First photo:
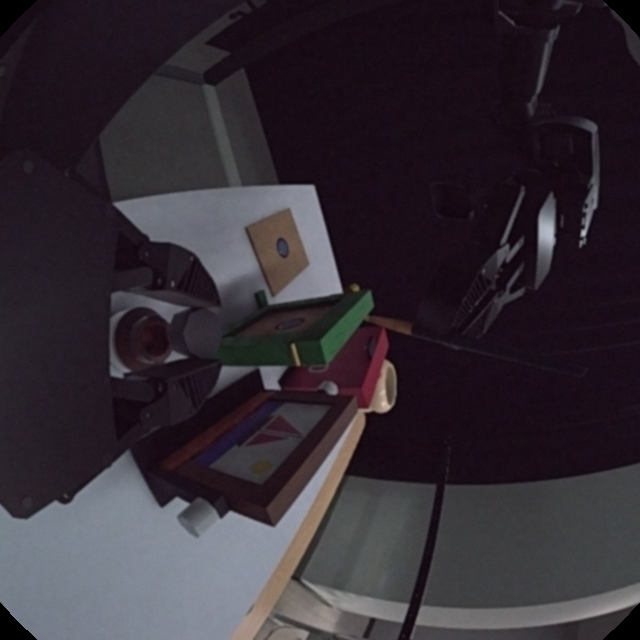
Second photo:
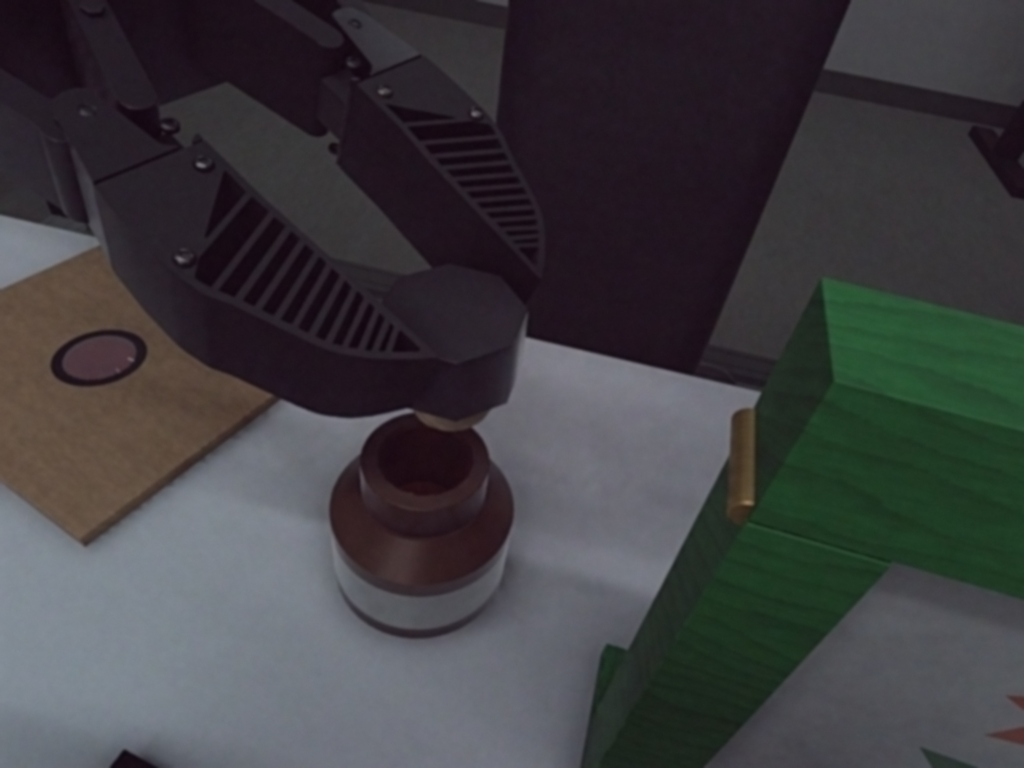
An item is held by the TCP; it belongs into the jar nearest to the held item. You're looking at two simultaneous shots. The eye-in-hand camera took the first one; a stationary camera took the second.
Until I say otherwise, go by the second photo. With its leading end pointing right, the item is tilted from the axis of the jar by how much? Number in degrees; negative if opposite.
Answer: 2.9
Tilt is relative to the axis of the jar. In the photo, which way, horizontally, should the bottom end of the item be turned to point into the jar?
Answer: Left
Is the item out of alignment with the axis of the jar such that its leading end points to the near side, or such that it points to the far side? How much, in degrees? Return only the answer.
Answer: Far side, 2.9°
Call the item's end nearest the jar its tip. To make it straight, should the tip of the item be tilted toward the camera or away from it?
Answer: The tip should be tilted 2.9° toward the camera.
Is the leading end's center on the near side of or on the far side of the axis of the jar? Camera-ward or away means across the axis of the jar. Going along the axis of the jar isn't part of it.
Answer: Near side
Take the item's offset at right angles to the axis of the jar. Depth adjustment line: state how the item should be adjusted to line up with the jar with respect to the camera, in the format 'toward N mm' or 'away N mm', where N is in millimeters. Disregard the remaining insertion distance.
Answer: away 1 mm
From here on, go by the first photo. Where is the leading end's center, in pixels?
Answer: (178, 332)
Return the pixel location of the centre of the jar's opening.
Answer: (156, 338)
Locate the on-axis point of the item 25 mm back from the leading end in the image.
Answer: (200, 333)
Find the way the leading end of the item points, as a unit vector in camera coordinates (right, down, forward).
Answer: [-0.88, 0.03, 0.47]
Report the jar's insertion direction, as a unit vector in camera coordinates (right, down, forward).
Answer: [-0.88, 0.10, 0.46]
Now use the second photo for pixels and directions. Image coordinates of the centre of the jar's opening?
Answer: (425, 457)
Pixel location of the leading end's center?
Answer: (451, 401)
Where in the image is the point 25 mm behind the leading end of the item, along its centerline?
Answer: (452, 323)
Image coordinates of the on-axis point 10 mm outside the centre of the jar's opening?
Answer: (426, 431)
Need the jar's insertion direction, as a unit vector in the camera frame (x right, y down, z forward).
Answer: [-0.12, 0.72, 0.68]
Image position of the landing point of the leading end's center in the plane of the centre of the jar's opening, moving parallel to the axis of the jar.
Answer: (446, 460)
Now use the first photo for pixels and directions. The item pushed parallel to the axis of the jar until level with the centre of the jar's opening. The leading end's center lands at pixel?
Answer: (161, 334)
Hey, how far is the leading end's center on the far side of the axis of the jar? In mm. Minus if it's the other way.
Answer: 5
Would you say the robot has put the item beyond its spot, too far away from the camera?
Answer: Yes
